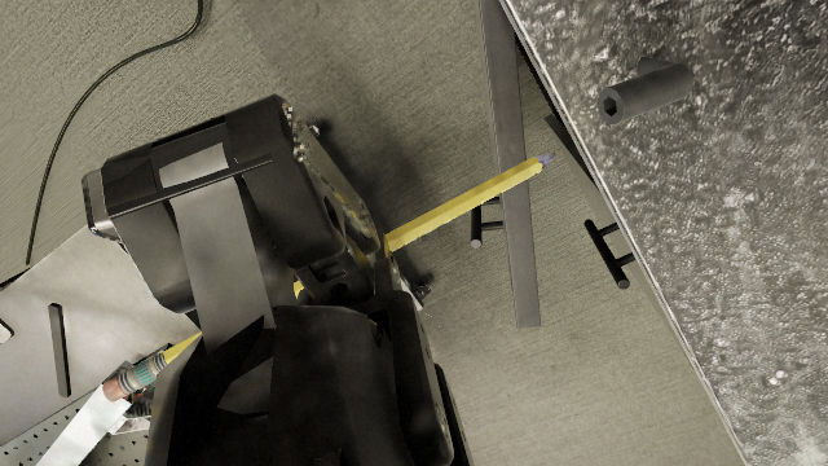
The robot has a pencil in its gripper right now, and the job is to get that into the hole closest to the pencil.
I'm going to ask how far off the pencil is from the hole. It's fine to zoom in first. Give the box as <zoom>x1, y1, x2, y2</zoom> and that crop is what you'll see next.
<zoom>490, 50, 670, 230</zoom>
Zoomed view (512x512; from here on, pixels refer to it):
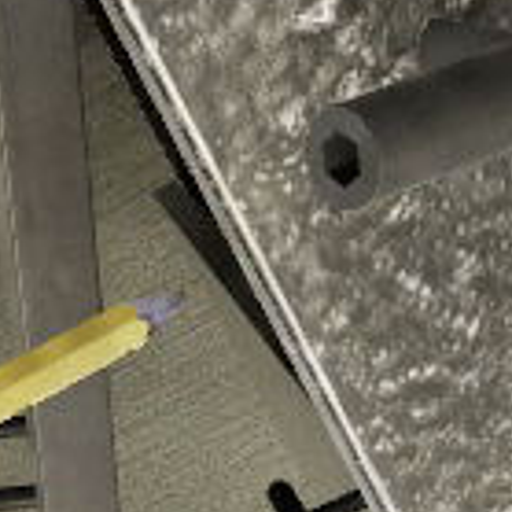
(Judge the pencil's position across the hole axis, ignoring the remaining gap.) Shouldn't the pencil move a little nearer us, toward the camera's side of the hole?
Yes
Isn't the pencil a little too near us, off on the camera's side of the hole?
No
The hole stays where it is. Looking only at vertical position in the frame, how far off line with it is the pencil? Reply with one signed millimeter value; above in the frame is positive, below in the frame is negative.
-11 mm
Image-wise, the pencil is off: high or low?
Low
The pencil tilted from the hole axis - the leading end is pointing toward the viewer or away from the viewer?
away
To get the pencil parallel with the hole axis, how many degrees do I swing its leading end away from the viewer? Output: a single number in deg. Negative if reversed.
-6
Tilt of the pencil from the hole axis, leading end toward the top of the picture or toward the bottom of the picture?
up
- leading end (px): (183, 296)
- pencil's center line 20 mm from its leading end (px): (81, 351)
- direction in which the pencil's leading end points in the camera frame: [0.85, -0.45, 0.28]
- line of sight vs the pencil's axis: 54 deg
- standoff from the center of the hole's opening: 31 mm
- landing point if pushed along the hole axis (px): (352, 231)
